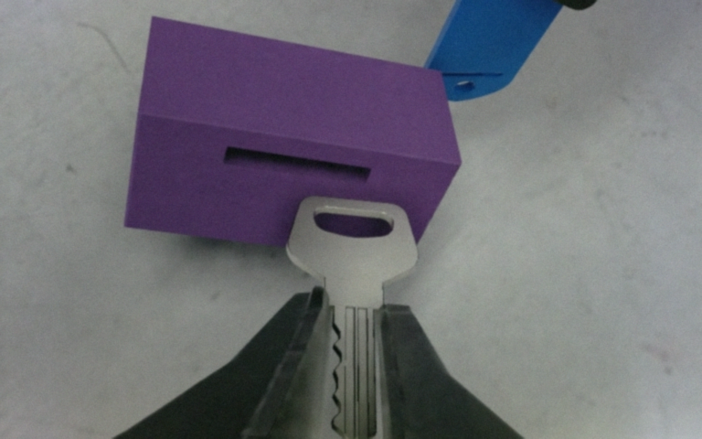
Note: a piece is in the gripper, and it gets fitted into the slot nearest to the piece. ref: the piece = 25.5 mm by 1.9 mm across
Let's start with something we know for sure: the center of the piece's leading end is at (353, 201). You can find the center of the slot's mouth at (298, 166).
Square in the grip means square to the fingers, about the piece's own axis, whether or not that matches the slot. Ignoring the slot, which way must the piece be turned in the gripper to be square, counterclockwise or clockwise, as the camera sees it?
It must be turned counterclockwise in the gripper.

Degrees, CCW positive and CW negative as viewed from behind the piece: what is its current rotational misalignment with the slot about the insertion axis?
7°

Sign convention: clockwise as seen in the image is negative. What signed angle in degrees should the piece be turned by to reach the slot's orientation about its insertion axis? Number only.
-7

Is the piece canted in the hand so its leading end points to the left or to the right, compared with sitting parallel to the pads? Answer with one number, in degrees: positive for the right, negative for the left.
-1

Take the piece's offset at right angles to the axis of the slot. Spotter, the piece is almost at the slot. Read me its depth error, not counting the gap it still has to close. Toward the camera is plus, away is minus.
-10.2 mm

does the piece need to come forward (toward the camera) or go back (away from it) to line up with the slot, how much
forward, 10.2 mm

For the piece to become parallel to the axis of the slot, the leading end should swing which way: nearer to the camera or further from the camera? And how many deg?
2° further

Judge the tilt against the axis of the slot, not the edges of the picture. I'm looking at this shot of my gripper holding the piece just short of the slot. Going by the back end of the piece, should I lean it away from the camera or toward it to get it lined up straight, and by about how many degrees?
Toward the camera, 2°

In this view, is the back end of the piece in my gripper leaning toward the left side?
Yes

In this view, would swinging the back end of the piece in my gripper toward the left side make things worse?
Yes
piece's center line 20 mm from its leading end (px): (353, 284)
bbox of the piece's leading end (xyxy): [301, 193, 404, 209]
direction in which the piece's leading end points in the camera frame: [0.00, -0.78, 0.62]
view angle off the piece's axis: 50°
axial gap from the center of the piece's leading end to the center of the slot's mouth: 1.0 mm
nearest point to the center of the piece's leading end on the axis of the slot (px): (298, 169)
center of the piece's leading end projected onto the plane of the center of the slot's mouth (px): (352, 198)
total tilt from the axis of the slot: 5°
